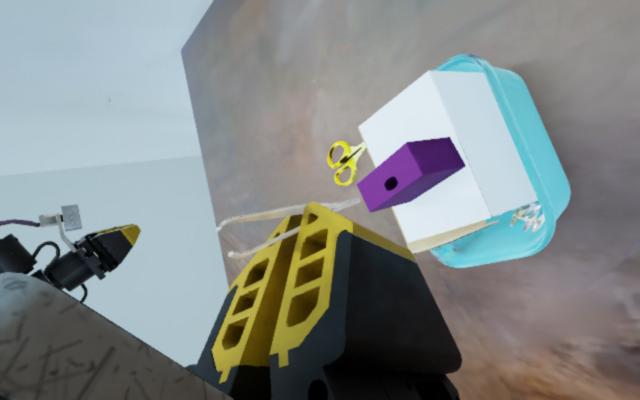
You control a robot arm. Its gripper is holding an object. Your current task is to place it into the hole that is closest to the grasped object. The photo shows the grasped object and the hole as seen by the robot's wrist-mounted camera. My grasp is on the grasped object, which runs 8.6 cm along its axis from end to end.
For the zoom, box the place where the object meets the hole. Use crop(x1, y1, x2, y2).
crop(290, 110, 440, 260)
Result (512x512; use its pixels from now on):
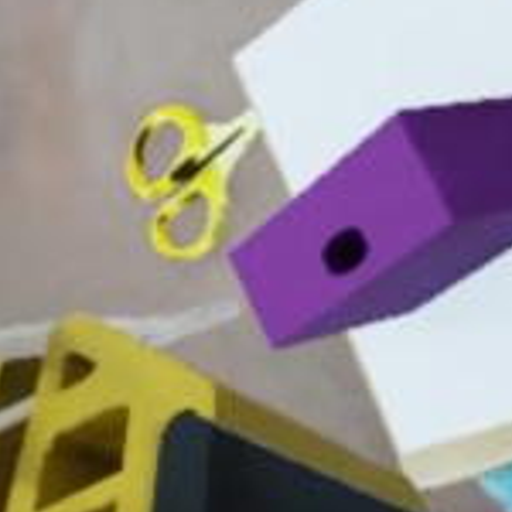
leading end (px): (230, 310)
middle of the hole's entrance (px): (344, 251)
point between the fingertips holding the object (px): (73, 349)
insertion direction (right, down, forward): [0.79, -0.17, 0.58]
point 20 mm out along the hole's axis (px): (252, 271)
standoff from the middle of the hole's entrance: 26 mm
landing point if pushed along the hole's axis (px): (353, 281)
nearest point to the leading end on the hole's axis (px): (221, 278)
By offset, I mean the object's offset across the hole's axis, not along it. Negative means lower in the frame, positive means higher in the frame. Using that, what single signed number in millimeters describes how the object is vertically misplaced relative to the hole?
-5 mm
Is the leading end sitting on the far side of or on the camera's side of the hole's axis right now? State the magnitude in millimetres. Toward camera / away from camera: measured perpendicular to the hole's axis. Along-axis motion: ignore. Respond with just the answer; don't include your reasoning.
0 mm
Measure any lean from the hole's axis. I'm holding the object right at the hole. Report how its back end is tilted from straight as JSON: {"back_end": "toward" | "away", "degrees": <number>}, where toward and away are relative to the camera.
{"back_end": "toward", "degrees": 20.1}
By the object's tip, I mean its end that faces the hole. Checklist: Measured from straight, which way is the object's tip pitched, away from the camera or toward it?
The tip is pitched 20.1° away from the camera.
